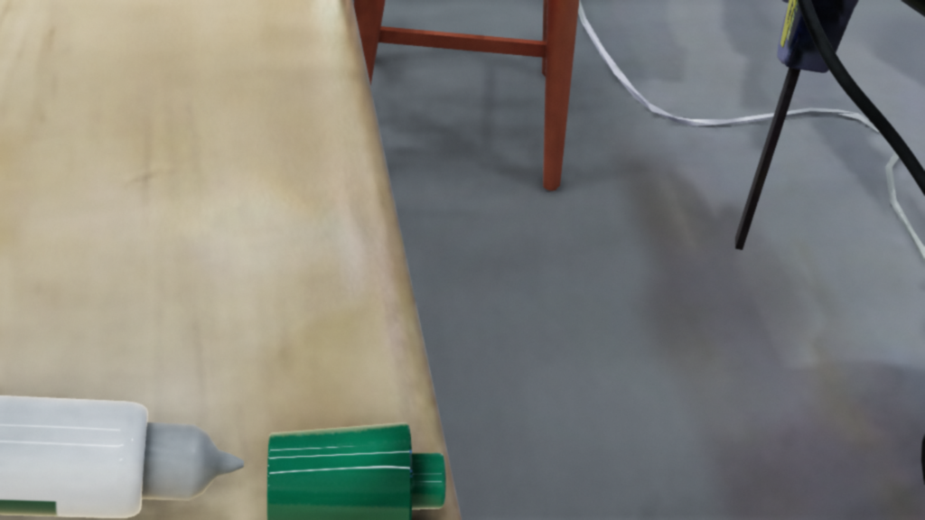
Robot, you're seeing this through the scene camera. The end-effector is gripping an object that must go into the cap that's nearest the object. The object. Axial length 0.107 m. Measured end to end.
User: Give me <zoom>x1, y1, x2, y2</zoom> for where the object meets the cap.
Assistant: <zoom>0, 70, 450, 520</zoom>
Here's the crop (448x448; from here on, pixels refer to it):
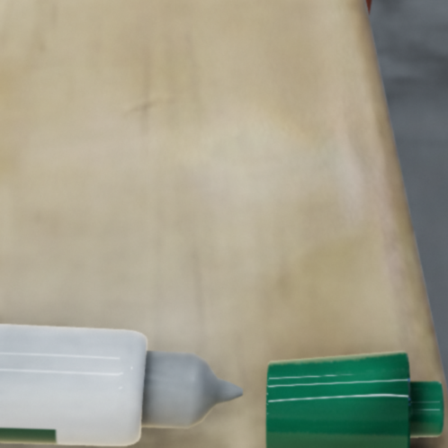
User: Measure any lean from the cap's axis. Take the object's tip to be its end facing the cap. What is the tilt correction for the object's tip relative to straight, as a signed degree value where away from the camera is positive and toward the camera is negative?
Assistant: -6°
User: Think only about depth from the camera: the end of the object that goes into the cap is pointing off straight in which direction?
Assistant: Away from the camera
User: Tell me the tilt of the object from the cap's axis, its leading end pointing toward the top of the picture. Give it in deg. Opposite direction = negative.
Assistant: -2
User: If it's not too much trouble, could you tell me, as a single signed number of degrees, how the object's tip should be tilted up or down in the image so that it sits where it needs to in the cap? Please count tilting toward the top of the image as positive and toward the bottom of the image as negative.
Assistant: +2°
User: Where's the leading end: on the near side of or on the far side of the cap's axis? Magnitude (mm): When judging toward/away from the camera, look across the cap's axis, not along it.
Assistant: Can't tell exactly from this view: somewhere between 4.0 mm to the near side and 15.0 mm to the far side. I'd look again from closer, or from another side.
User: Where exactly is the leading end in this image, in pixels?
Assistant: (242, 392)
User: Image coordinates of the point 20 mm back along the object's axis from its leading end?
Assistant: (110, 387)
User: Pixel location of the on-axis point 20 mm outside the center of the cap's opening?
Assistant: (137, 410)
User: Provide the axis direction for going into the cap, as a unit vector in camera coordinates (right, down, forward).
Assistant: [0.99, 0.01, 0.11]
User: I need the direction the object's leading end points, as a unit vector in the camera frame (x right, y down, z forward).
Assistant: [0.98, 0.07, 0.21]
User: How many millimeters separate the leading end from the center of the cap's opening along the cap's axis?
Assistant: 3.9 mm
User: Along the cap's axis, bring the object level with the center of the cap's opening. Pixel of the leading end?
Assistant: (267, 392)
